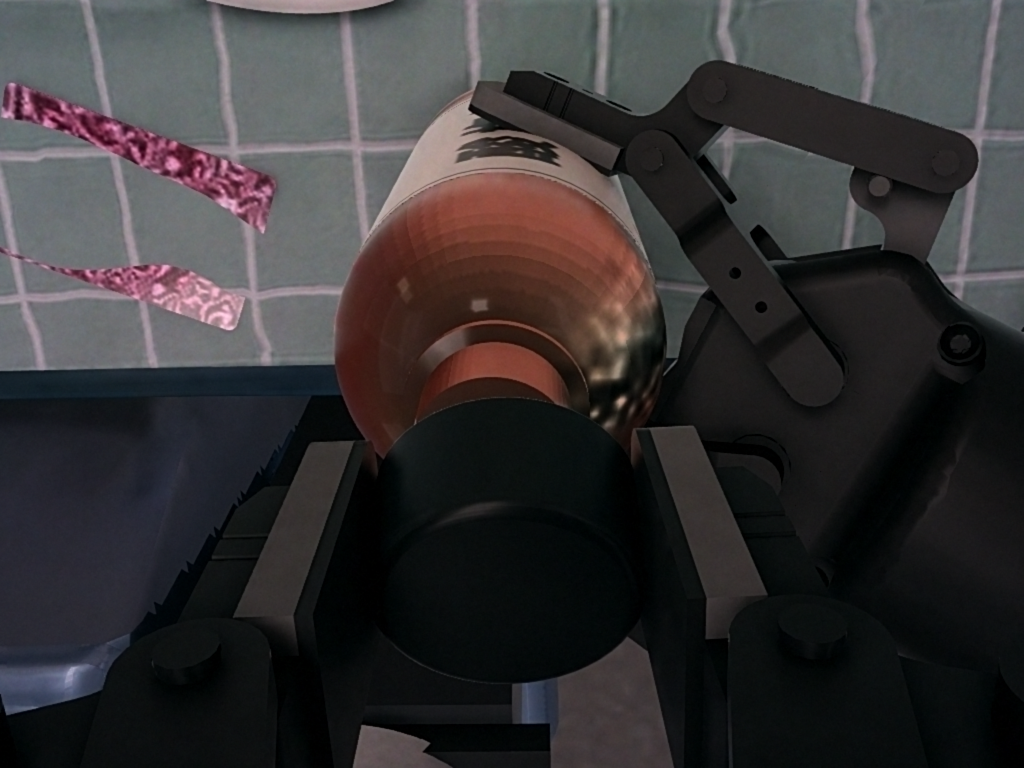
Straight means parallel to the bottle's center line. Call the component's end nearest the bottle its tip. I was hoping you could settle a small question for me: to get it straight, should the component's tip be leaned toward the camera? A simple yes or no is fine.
No
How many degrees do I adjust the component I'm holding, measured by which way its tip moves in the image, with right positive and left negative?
2.2°
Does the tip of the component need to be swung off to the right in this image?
Yes.
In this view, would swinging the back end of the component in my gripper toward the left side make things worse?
No
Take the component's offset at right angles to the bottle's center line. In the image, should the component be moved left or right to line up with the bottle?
Left
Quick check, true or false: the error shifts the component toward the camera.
True
